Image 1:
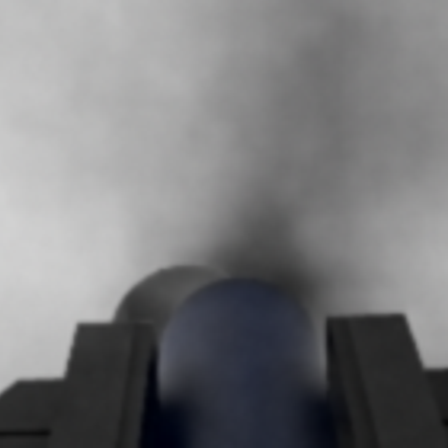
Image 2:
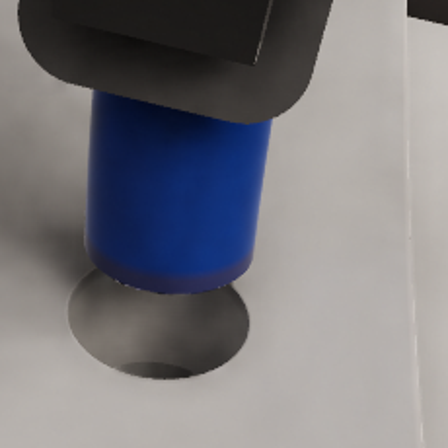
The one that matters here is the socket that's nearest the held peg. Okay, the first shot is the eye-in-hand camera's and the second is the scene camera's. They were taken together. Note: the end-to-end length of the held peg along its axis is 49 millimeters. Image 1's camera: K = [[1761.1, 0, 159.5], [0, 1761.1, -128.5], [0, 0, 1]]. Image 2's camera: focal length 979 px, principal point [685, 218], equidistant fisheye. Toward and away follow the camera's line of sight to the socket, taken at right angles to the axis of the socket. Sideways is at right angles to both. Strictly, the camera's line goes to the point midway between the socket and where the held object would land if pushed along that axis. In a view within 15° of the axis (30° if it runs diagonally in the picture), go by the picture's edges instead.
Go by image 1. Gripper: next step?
Tilt the held peg's tail end 3.9° left and 2.8° farther from the camera, pivoting on its leading end. Shift the held peg 5.1 mm left and 1.5 mm farther from the camera. Then slide it straight in.
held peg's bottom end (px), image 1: [240, 355]
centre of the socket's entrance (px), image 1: [191, 346]
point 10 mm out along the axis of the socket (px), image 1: [181, 381]
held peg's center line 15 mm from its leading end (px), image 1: [243, 406]
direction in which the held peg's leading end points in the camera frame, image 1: [0.03, -0.04, 1.00]
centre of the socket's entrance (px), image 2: [158, 312]
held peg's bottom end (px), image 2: [169, 248]
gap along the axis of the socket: 3.3 mm
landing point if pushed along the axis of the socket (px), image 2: [166, 276]
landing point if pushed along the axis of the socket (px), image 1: [242, 344]

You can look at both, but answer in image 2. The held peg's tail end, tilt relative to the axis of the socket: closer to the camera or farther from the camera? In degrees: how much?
4.6° farther

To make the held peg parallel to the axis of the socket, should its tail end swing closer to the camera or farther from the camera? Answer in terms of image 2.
closer
